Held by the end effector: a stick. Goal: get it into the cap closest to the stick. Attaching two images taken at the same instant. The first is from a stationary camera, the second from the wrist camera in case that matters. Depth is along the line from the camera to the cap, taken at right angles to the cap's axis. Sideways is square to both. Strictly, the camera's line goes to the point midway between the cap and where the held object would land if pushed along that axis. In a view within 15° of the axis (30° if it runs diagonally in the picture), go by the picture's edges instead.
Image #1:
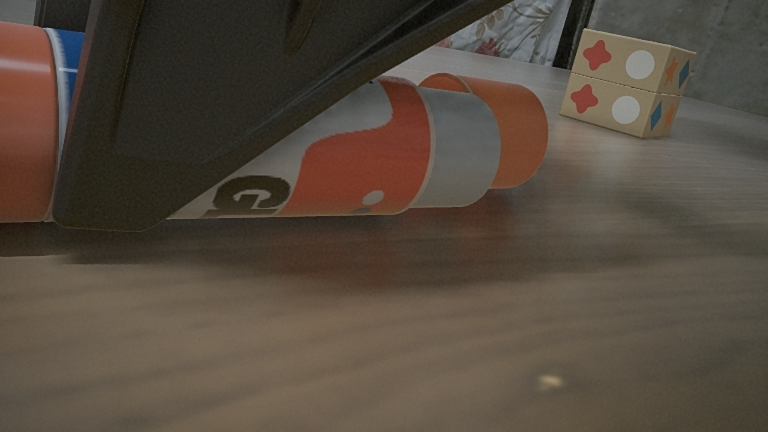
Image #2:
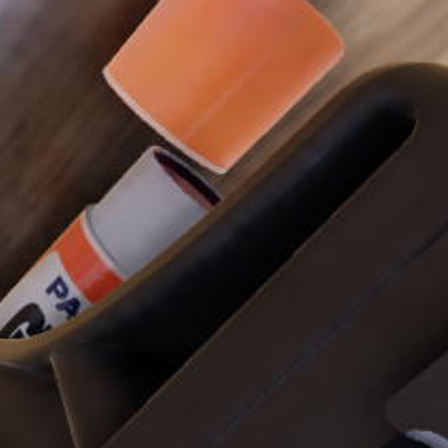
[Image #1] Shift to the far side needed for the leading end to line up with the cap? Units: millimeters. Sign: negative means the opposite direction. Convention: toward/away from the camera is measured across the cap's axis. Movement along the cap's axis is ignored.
+16
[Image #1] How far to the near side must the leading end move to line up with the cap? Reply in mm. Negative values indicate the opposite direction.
-16
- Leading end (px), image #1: (459, 150)
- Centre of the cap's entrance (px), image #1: (436, 131)
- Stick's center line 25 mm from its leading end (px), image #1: (362, 144)
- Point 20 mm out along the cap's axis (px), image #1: (366, 126)
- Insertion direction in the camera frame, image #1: [0.81, -0.02, 0.59]
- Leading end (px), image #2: (198, 187)
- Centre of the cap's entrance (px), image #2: (163, 120)
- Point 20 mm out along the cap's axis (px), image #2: (91, 200)
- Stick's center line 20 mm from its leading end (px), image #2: (129, 255)
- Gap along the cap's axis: 7 mm
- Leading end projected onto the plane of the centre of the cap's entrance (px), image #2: (223, 162)
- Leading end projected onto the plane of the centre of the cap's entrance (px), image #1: (481, 151)
